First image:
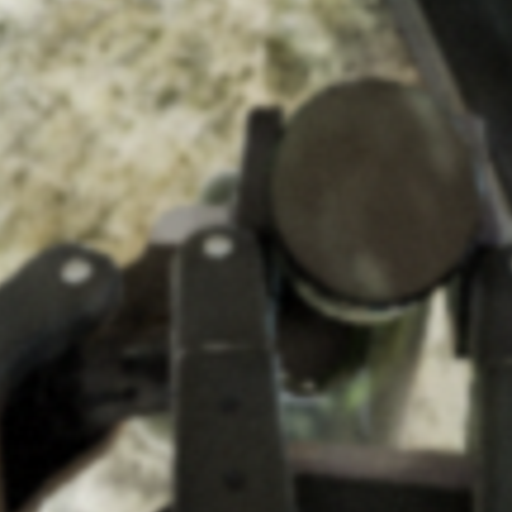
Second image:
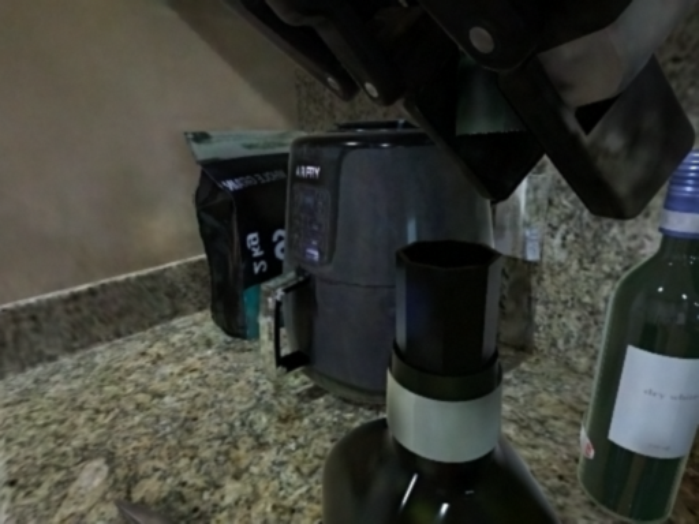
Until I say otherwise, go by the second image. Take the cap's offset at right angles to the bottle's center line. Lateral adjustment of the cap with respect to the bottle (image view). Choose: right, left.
Left
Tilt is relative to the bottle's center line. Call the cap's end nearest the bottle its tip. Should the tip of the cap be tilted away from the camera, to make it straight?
Yes
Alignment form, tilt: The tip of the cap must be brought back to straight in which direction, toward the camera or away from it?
The tip must be brought back 3° away from the camera.
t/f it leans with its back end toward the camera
false
